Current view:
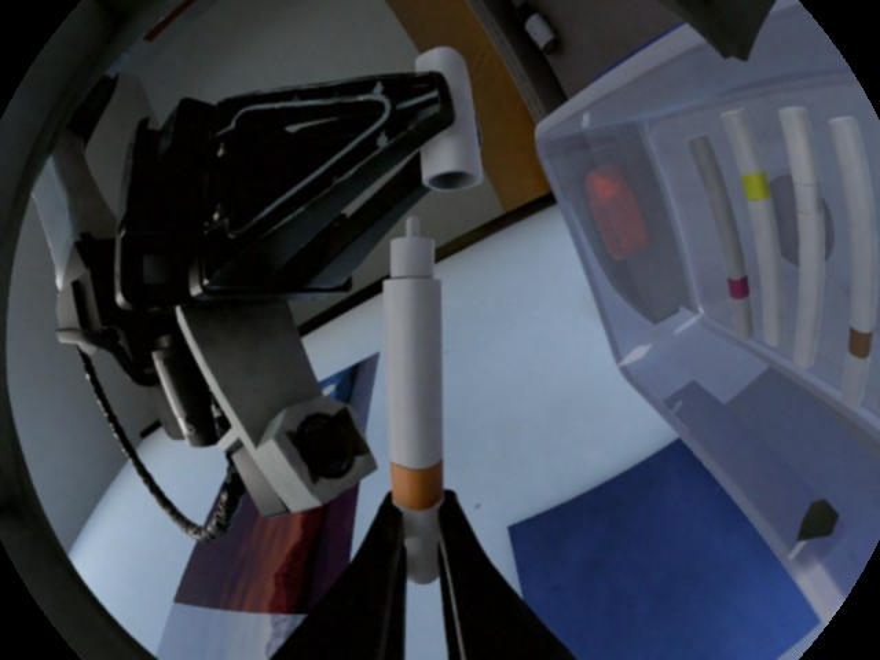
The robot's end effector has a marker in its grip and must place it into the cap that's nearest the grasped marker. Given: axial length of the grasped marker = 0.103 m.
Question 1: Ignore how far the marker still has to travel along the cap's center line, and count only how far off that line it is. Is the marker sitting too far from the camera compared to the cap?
Yes
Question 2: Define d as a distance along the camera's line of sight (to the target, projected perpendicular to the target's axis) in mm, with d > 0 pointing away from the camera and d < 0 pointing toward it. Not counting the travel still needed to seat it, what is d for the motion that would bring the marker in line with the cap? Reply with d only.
-6
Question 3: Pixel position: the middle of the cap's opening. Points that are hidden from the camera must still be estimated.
(453, 181)
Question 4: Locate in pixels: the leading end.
(412, 216)
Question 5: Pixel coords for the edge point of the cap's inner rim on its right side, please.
(477, 179)
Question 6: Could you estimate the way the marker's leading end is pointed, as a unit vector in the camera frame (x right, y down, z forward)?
[-0.01, -1.00, -0.08]
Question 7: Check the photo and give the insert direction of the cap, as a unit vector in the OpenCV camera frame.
[-0.08, -0.99, -0.07]
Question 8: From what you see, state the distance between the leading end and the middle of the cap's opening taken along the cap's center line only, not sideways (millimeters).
6
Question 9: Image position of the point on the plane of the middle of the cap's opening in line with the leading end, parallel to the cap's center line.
(411, 193)
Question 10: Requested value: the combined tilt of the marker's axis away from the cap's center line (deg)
4
